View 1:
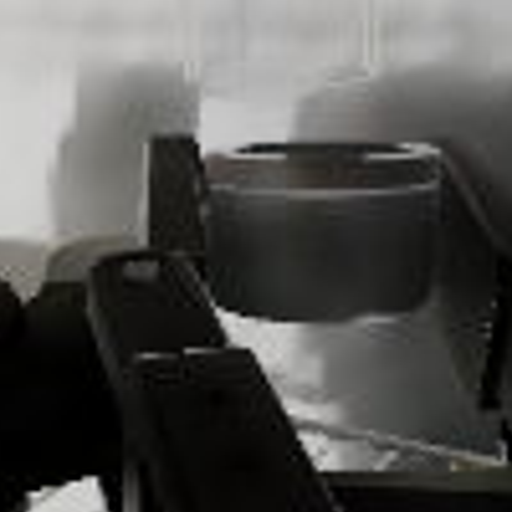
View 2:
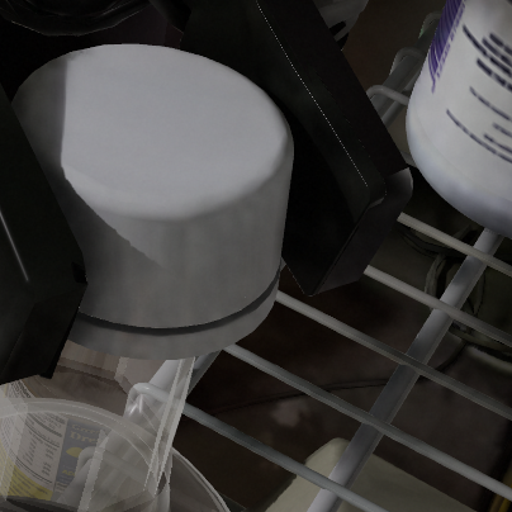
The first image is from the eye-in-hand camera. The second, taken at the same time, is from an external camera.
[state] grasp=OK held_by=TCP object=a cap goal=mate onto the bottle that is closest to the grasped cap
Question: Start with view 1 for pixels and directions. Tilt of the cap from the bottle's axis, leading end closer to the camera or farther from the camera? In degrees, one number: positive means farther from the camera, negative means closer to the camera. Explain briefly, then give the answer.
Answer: Leading end at (322, 148)
20 mm back along its center line: (321, 297)
If it were straight, that would be at (322, 292)
The difference has a component of 6.1 px closer to the camera
At about 2.4 px/mm, that's 6.1 / 2.4 = 2.5 mm
Its back end leans asin(2.5 / 20) = 7° that way, so its leading end points farther from the camera
Final answer: 7
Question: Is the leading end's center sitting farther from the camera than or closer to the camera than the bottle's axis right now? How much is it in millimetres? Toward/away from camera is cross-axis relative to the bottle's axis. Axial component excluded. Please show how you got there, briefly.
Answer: View 1: leading end at (322, 148), bottle at (281, 74)
View 2: leading end at (137, 265), bottle at (86, 342)
Let g be the gap along the axis, d the offset away from view 1's camera, and s the offset to the right in view 1
s ≈ 5.2 mm
In view 1 it looks 9.9 mm out along the axis: 0.99 g - 0.14 d = 9.9
In view 2 it looks 3.4 mm across the axis (right is positive): 0.69 d + 0.72 s = 3.4
Solving: g = 9.9 mm, d = -0.5 mm
Final answer: Closer, 0.5 mm
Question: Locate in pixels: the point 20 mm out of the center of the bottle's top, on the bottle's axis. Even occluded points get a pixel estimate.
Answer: (283, 221)
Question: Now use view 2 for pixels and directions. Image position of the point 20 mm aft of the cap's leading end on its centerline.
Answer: (156, 119)
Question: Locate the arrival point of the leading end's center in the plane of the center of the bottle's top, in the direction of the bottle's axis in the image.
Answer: (121, 324)
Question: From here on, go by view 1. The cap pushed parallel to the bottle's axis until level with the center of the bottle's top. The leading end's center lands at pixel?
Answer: (322, 74)
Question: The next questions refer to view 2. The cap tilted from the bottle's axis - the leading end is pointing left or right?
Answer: Right
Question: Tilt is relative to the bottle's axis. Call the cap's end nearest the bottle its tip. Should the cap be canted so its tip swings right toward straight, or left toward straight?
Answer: Left
